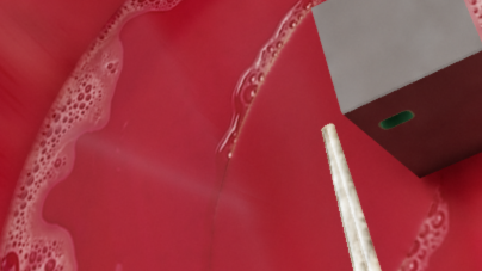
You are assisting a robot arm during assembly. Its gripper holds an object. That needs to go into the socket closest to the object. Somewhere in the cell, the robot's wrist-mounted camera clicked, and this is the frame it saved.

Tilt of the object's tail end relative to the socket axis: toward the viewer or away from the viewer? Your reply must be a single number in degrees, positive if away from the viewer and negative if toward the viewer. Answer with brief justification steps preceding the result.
If it were straight, the object would be seen about 62° from end-on
It's seen about 54° from end-on
Its tail end leans 62 - 54 = 8° toward the viewer, so its leading end points away from the viewer
Final answer: -8
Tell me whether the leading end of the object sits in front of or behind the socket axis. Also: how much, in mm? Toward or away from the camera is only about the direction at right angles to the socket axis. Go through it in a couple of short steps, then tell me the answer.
Leading end at (327, 126), socket at (396, 120)
Gap along the axis ≈ 2.8 mm
Pushed straight in, it lands at (324, 115)
Its miss has a component of 25.0 px toward the viewer
Scale that way ≈ 1.94 px/mm
Offset = 25.0 / 1.94 = 12.9 mm
Final answer: In front, 12.9 mm
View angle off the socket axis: 63°
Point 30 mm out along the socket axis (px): (434, 231)
